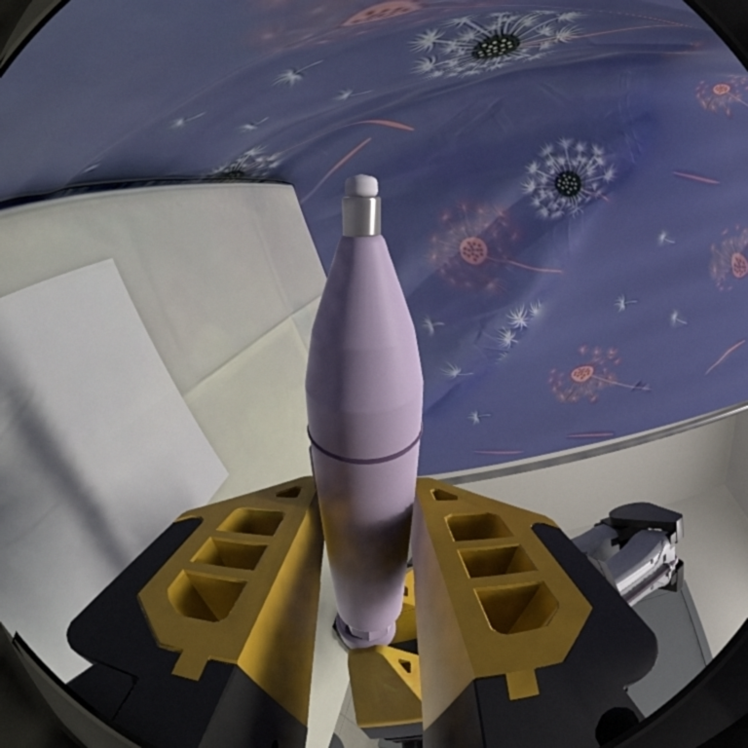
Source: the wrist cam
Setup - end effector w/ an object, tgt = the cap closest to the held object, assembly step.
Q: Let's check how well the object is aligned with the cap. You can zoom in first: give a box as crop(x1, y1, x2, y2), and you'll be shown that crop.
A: crop(310, 510, 460, 660)
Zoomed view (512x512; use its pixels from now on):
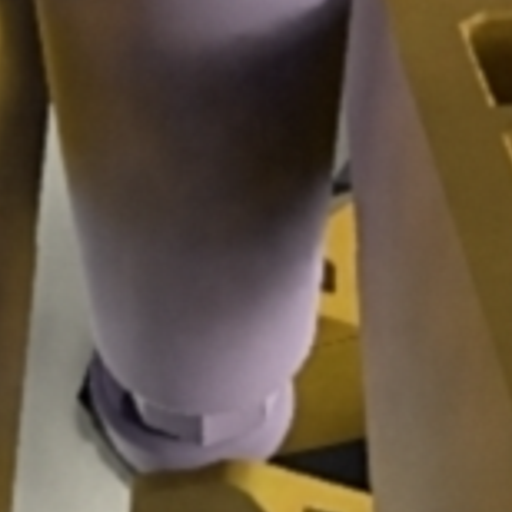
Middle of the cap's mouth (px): (186, 364)
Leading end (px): (205, 375)
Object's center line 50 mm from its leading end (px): (198, 118)
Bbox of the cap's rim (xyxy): [102, 294, 272, 438]
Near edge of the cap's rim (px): (207, 436)
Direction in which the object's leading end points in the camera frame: [0.00, 0.88, 0.48]
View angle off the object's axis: 23.7 degrees
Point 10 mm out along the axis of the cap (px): (174, 324)
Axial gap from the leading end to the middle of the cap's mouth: 2 mm
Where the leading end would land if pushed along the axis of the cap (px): (207, 382)
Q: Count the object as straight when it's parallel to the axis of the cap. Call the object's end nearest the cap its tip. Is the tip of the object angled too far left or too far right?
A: Too far left
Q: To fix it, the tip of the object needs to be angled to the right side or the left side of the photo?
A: It needs to be angled to the right side.
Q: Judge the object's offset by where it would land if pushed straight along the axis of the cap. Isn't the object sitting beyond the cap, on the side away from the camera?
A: No
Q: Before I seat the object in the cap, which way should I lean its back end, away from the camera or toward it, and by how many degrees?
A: Away from the camera, by 2.8 degrees.
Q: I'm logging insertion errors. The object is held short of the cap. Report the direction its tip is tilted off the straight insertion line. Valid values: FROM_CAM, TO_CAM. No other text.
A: FROM_CAM
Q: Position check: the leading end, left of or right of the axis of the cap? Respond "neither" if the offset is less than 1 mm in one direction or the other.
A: Right
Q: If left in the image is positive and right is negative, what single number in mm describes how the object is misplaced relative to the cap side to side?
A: -2 mm
